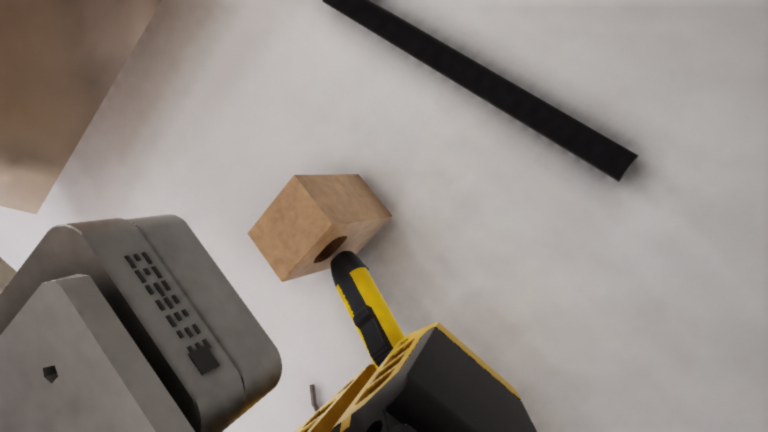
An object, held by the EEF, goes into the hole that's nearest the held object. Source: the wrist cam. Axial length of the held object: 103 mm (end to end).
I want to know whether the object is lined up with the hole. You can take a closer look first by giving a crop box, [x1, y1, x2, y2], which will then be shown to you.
[260, 200, 450, 390]
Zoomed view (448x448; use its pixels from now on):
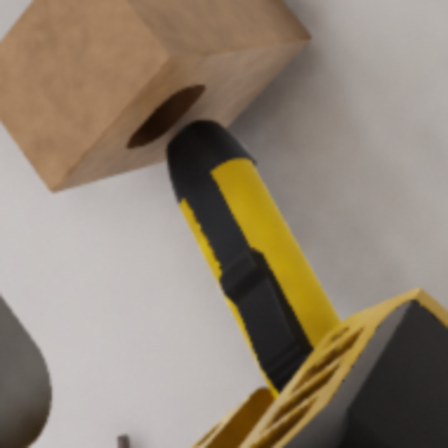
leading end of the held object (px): (191, 134)
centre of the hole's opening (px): (165, 116)
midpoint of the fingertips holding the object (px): (323, 382)
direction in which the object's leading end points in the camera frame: [-0.46, -0.76, 0.46]
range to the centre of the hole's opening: 19.5 cm
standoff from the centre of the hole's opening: 2 mm
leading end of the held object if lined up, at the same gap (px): (173, 127)
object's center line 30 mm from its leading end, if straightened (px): (299, 277)
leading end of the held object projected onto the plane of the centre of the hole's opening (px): (183, 124)
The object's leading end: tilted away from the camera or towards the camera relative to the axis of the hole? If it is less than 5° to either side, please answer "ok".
away
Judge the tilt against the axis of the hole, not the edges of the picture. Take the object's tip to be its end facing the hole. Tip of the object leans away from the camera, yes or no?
Yes
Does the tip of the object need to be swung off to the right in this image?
No.
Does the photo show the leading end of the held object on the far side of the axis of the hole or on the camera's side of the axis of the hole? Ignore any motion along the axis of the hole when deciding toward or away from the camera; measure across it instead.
far side
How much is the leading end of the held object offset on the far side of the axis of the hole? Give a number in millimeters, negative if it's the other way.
10
